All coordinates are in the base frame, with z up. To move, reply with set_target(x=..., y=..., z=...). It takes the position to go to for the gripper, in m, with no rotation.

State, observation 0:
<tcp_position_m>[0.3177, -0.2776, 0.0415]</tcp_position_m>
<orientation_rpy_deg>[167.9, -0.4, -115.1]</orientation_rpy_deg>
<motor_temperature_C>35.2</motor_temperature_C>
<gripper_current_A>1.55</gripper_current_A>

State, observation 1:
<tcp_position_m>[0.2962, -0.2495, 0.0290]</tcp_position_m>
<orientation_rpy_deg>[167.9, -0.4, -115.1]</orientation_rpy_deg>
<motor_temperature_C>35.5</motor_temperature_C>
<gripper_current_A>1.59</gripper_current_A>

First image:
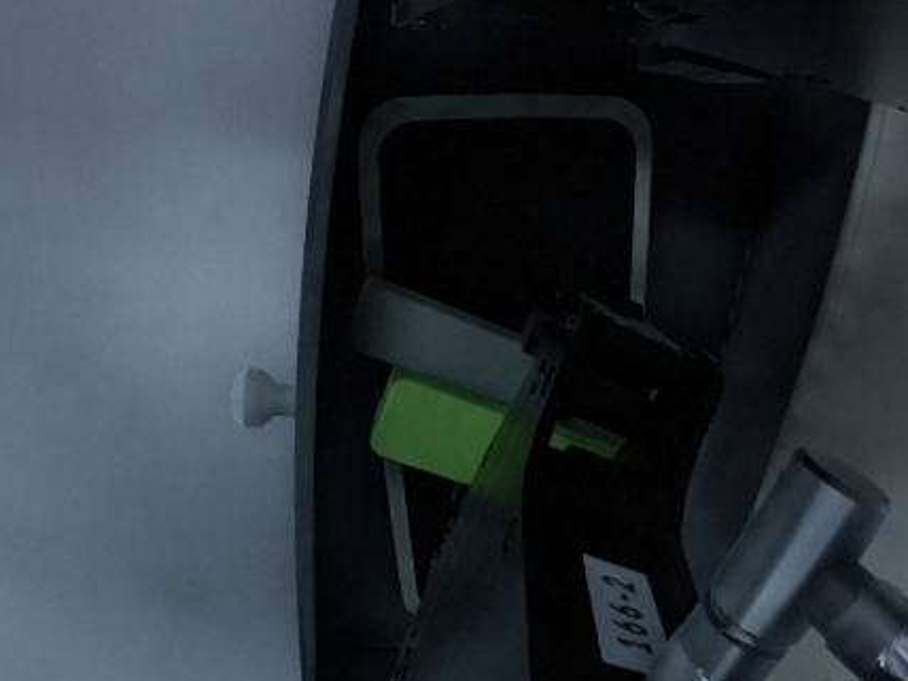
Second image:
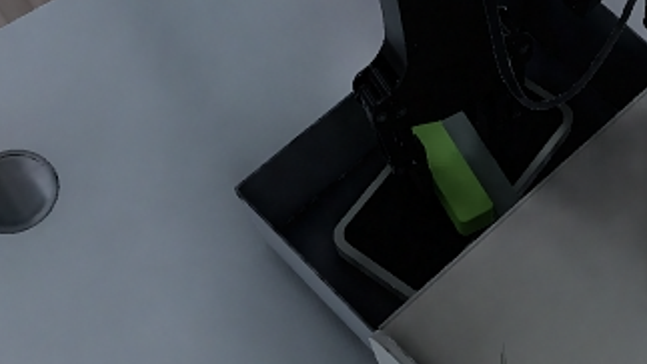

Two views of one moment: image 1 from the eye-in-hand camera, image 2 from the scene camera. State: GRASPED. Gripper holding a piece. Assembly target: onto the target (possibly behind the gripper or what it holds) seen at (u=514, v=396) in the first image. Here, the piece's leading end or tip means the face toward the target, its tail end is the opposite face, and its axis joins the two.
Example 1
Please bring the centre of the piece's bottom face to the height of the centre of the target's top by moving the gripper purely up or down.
set_target(x=0.2962, y=-0.2495, z=0.0216)

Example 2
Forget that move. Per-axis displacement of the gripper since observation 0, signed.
[-0.0215, 0.0281, -0.0125]

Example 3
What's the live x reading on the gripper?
0.2962
